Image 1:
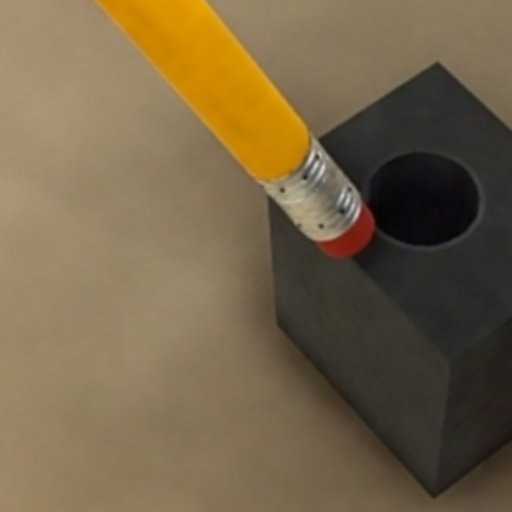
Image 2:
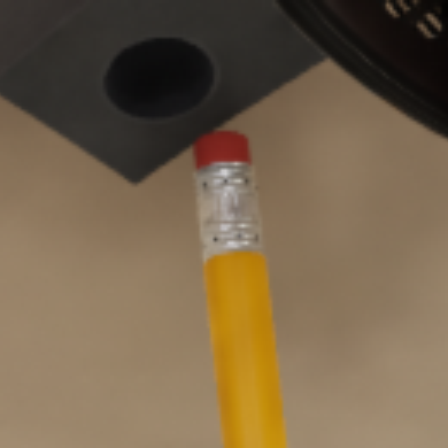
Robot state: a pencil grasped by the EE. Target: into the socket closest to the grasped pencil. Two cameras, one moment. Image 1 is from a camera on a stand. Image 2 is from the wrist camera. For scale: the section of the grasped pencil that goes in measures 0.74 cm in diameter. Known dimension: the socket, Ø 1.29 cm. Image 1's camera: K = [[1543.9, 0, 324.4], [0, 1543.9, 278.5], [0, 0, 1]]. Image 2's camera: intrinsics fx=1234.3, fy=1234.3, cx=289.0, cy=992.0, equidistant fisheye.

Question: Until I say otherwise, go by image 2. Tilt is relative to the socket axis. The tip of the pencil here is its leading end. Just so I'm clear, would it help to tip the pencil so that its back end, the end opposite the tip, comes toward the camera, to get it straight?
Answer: Yes
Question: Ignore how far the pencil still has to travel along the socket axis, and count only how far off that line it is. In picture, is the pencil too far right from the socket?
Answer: Yes
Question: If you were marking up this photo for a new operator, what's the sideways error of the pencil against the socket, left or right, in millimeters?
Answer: Right, 5.8 mm
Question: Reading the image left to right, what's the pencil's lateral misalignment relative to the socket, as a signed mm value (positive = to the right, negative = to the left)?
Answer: +5.8 mm
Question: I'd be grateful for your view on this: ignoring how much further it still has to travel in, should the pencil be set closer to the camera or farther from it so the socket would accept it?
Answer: closer
